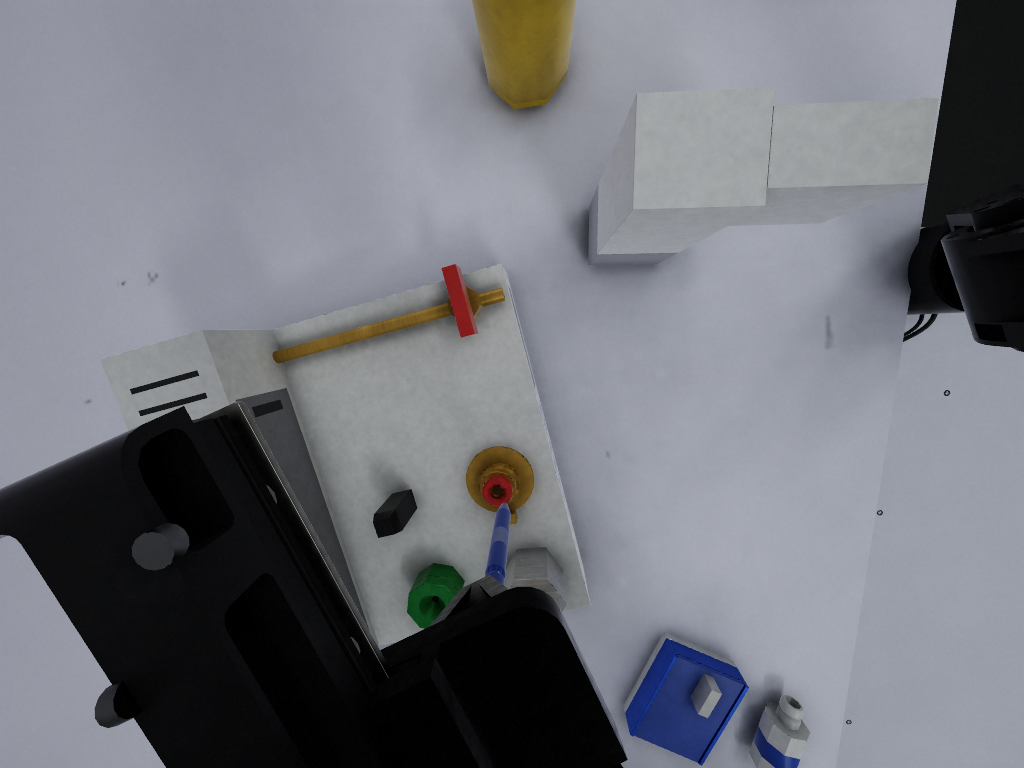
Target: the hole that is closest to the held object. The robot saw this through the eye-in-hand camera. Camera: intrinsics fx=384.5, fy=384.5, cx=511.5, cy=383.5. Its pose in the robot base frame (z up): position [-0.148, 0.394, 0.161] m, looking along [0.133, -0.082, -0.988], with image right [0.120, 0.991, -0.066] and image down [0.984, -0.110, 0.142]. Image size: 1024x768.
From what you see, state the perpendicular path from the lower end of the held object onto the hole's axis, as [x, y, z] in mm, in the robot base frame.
[2.5, -6.8, 0.0]
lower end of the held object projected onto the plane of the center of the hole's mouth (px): (507, 487)

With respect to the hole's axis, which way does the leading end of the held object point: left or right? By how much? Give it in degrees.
left, 1 deg

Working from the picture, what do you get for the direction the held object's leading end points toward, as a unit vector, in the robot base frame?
[0.00, -0.02, -1.00]
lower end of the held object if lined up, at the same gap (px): (492, 510)
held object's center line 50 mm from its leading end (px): (496, 561)

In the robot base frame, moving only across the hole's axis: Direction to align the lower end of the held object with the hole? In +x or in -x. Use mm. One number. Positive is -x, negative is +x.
-2.5

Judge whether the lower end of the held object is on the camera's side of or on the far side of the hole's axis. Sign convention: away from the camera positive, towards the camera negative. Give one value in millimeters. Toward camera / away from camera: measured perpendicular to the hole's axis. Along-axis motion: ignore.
-4.6
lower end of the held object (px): (504, 505)
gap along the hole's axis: 22.8 mm
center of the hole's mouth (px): (496, 492)
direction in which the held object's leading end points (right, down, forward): [0.04, -0.14, 0.99]
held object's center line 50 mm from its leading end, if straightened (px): (494, 561)
